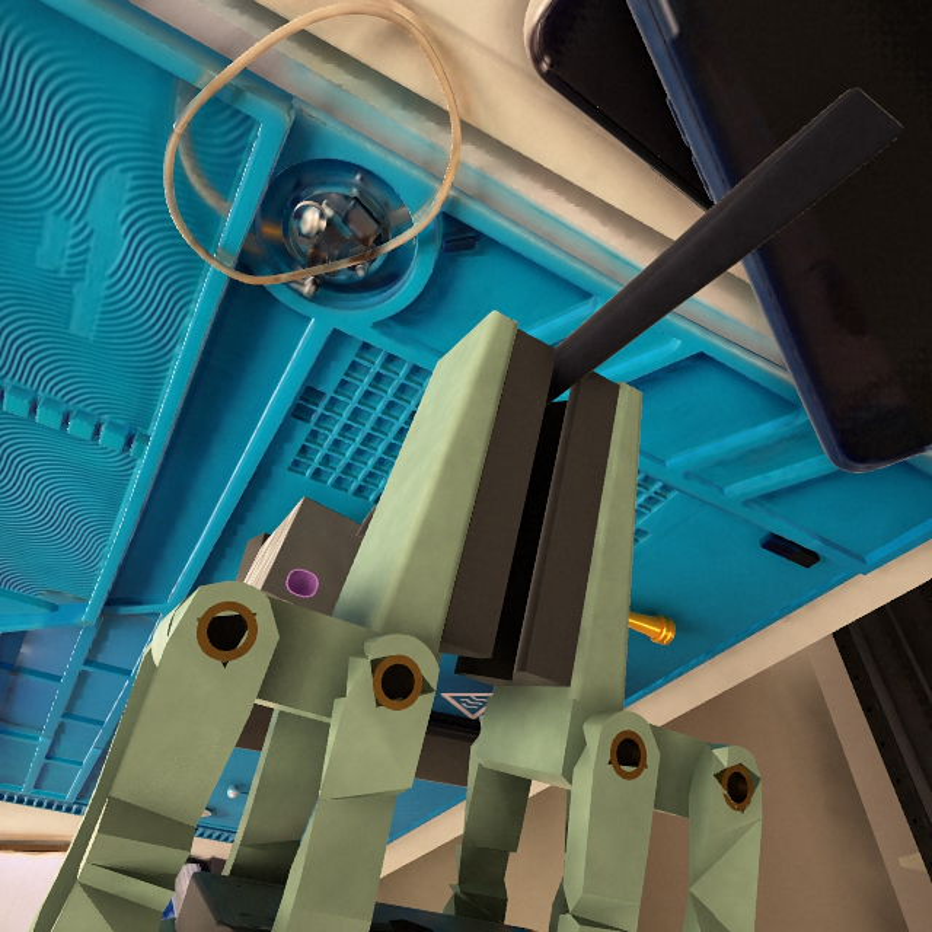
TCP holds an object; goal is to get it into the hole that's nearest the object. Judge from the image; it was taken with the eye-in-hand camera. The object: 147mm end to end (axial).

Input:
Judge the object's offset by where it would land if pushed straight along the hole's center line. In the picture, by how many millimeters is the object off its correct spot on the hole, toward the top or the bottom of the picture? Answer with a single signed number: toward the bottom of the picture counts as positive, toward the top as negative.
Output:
-5.5 mm

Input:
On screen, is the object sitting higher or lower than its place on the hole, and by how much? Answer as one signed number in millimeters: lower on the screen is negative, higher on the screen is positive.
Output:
+5.5 mm

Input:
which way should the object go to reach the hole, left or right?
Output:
left

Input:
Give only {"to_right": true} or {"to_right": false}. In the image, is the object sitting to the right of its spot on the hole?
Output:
{"to_right": true}

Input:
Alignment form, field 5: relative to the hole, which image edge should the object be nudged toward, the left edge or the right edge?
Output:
Left edge
